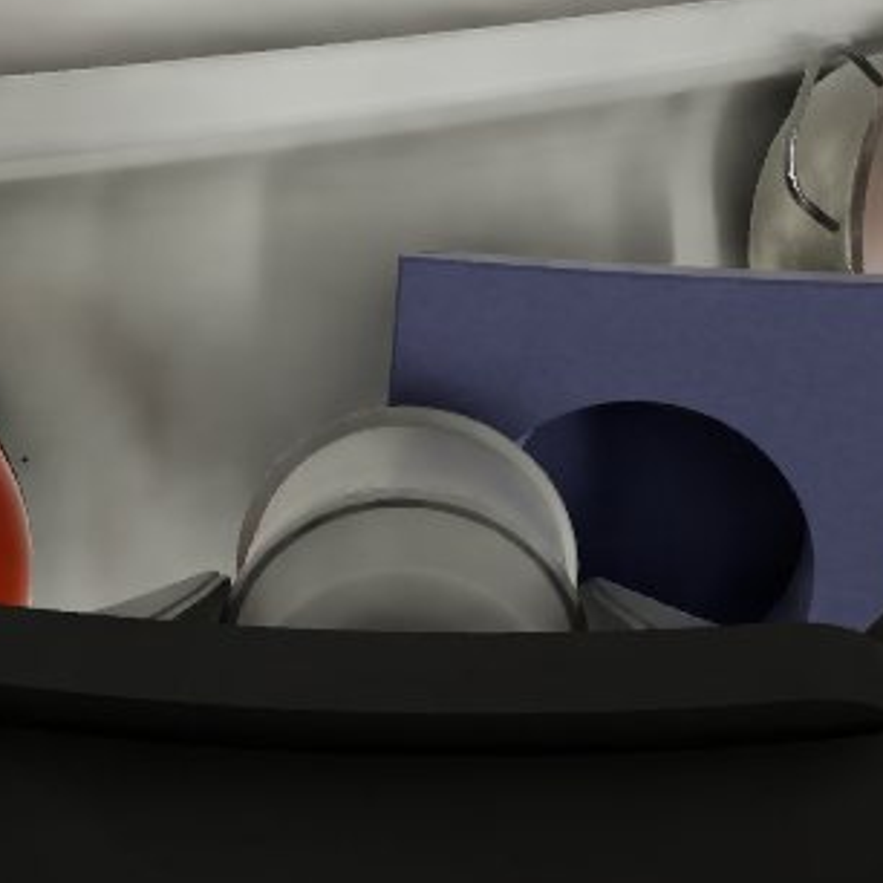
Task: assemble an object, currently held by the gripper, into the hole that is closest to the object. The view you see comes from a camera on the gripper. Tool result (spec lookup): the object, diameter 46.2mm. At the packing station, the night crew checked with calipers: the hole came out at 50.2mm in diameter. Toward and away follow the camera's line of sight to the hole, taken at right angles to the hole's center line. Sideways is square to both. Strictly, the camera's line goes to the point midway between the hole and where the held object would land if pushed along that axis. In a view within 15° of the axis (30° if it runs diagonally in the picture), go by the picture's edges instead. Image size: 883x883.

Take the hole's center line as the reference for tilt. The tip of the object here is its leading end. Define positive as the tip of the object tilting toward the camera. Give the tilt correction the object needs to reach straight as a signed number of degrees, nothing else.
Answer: 8
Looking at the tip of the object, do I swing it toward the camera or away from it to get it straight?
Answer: Toward
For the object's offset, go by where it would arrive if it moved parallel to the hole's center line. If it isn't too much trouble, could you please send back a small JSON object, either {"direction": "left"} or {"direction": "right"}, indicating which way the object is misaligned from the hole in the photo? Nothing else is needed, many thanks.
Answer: {"direction": "left"}
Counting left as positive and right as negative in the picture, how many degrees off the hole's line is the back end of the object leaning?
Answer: -11°
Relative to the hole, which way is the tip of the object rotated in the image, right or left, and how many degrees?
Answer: Left, 11 degrees
